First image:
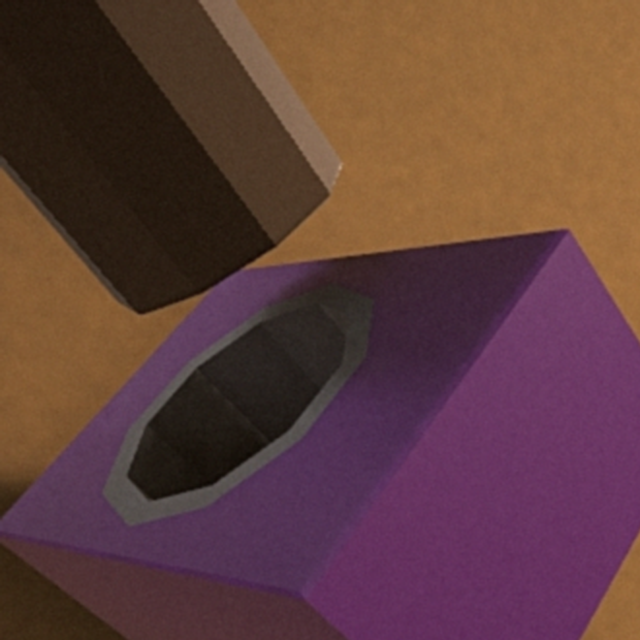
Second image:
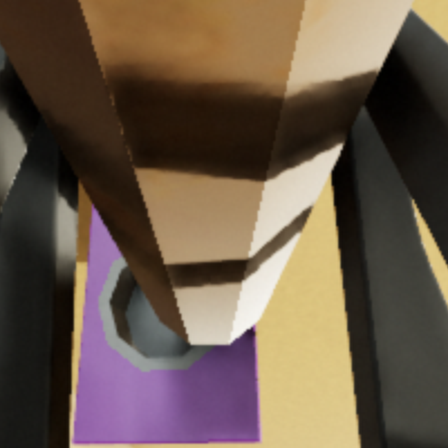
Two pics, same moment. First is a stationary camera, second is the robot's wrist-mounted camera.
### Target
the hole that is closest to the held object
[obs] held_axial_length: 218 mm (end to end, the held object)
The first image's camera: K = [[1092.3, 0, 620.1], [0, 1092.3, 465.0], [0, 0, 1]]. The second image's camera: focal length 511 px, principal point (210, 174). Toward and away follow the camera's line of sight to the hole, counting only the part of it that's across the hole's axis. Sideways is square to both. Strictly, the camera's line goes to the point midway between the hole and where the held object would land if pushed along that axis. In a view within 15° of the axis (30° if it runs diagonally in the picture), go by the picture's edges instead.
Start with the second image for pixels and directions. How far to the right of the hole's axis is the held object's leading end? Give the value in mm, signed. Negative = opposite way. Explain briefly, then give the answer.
Leading end at (209, 286), hole at (164, 300)
Gap along the axis ≈ 14.9 mm
Pushed straight in, it lands at (212, 295)
Its miss has a component of 48.1 px to the right
Scale that way ≈ 2.97 px/mm
Offset = 48.1 / 2.97 = 16.2 mm
Final answer: 16.2
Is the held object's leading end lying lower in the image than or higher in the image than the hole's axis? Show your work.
Leading end at (209, 286), hole at (164, 300)
Gap along the axis ≈ 14.9 mm
Pushed straight in, it lands at (212, 295)
Its miss has a component of 3.7 px toward the top of the picture
Scale that way ≈ 3.02 px/mm
Offset = 3.7 / 3.02 = 1.2 mm
Final answer: Higher
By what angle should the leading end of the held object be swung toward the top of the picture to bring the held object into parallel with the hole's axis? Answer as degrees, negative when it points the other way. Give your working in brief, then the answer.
Leading end at (209, 286)
50 mm back along its center line: (207, 234)
If it were straight, that would be at (189, 237)
The difference has a component of 3.0 px toward the top of the picture
At about 4.4 px/mm, that's 3.0 / 4.4 = 0.7 mm
Its back end leans asin(0.7 / 50) = 1° that way, so its leading end points toward the bottom of the picture
Final answer: 1
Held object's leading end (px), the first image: (233, 235)
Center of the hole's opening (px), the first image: (238, 396)
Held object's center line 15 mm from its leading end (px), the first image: (161, 140)
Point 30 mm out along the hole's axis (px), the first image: (73, 225)
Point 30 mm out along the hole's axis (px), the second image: (147, 280)
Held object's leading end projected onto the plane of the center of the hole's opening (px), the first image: (302, 315)
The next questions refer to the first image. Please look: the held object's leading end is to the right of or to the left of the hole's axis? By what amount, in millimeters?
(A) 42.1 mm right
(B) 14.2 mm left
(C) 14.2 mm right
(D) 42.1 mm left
C
